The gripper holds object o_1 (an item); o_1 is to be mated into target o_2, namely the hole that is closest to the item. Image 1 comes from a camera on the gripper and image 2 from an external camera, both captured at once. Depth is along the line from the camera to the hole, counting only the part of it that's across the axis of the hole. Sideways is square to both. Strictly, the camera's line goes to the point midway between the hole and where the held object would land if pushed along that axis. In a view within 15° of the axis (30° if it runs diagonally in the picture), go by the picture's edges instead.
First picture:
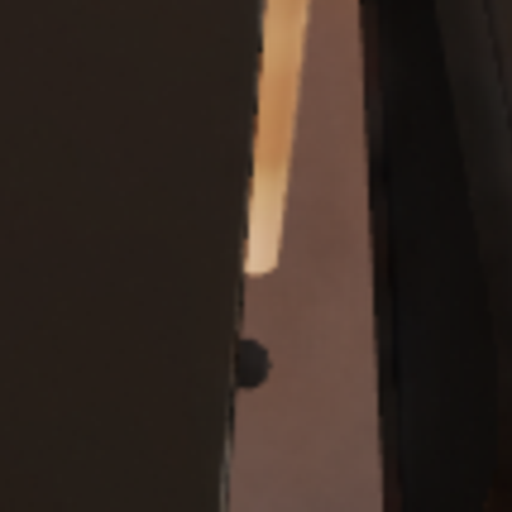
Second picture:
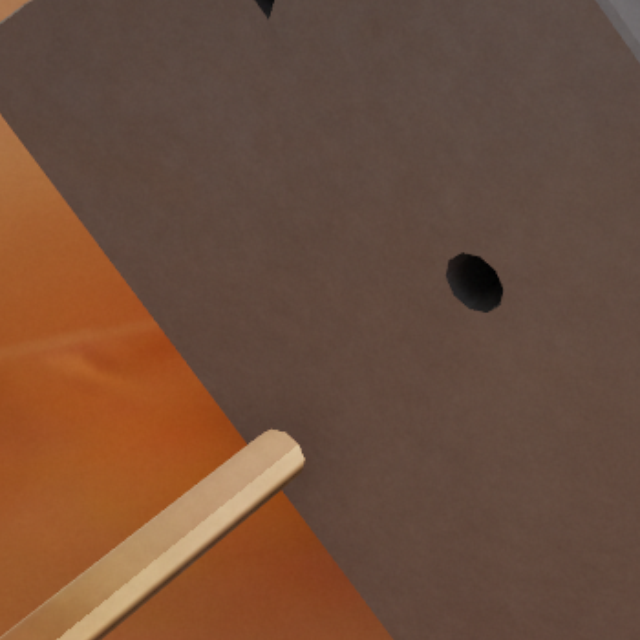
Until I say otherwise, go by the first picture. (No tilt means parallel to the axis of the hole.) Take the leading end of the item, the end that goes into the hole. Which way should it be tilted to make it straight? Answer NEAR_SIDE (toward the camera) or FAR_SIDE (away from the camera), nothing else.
NEAR_SIDE

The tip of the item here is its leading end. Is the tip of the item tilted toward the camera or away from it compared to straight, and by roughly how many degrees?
Away from the camera, 3.3°
